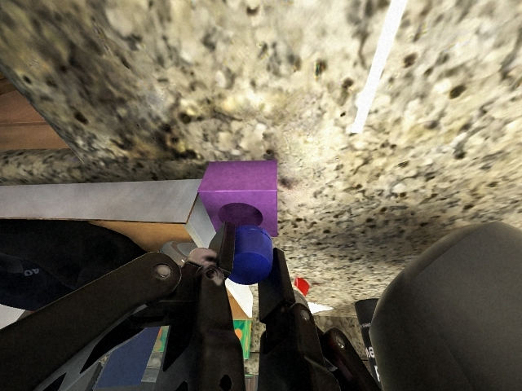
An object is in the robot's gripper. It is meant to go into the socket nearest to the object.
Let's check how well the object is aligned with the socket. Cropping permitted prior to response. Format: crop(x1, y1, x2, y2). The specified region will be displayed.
crop(180, 170, 310, 300)
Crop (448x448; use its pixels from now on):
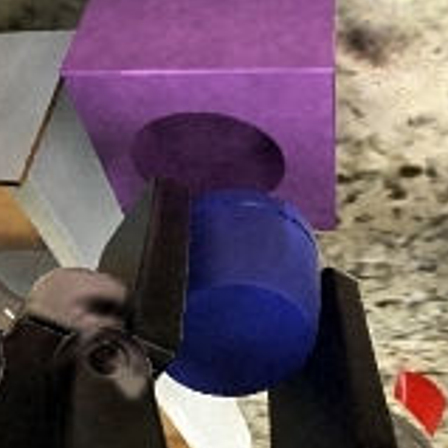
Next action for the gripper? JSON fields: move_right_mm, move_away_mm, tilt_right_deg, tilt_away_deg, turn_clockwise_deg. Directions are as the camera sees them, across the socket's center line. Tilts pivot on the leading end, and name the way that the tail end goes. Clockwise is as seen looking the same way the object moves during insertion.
{"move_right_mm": -7.8, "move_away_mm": -0.9, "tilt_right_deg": -3, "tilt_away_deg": 21, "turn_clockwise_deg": 0}
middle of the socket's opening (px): (207,163)
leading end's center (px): (234,253)
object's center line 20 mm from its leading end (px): (233,336)
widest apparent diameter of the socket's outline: 157 px
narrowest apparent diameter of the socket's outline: 92 px
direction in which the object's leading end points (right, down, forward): [-0.06, -0.43, 0.90]
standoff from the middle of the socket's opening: 19.6 mm
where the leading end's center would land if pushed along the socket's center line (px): (244,170)
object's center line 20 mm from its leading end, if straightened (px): (221,360)
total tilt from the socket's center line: 21 degrees
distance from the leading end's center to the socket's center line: 7.8 mm
